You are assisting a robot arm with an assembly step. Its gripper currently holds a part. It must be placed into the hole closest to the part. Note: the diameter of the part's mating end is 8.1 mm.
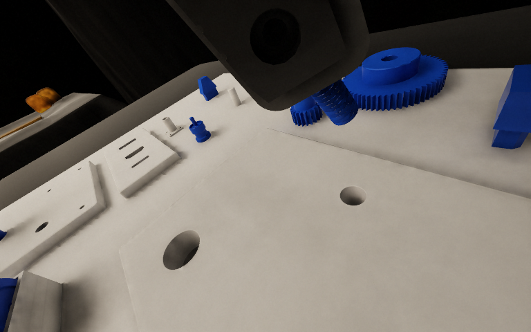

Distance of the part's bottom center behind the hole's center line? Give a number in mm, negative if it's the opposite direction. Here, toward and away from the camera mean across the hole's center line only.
4.3
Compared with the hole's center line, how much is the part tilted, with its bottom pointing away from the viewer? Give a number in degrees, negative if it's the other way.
15
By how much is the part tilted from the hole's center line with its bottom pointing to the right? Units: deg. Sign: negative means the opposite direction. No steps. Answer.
20
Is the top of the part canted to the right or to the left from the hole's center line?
Left
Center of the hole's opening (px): (352, 195)
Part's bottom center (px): (344, 113)
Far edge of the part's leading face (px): (342, 104)
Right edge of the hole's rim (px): (366, 194)
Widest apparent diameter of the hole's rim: 26 px
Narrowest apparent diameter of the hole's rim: 19 px
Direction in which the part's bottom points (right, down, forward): [0.67, 0.44, 0.59]
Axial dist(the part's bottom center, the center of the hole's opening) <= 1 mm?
No
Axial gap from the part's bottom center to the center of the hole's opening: 32.8 mm
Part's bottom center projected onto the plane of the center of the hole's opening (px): (351, 186)
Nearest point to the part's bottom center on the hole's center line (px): (346, 121)
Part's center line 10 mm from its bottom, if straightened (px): (341, 80)
